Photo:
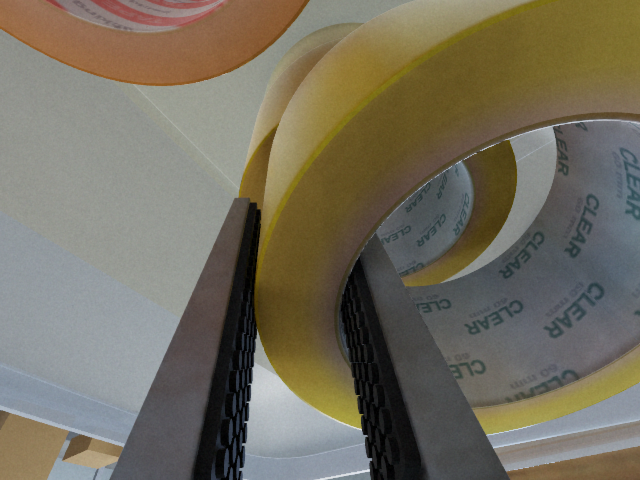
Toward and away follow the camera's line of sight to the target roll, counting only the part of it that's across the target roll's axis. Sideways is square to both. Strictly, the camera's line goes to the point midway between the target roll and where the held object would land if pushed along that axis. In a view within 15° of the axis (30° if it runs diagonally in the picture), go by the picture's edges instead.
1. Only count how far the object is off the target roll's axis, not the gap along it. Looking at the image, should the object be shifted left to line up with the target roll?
Yes
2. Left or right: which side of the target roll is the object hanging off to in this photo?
right
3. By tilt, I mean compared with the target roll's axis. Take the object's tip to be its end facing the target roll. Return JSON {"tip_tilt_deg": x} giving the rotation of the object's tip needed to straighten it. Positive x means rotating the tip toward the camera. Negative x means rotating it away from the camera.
{"tip_tilt_deg": 7}
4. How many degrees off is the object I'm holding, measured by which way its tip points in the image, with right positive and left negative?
-6°
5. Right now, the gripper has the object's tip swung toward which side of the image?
Left
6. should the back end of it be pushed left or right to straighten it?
left
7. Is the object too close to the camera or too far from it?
Too close
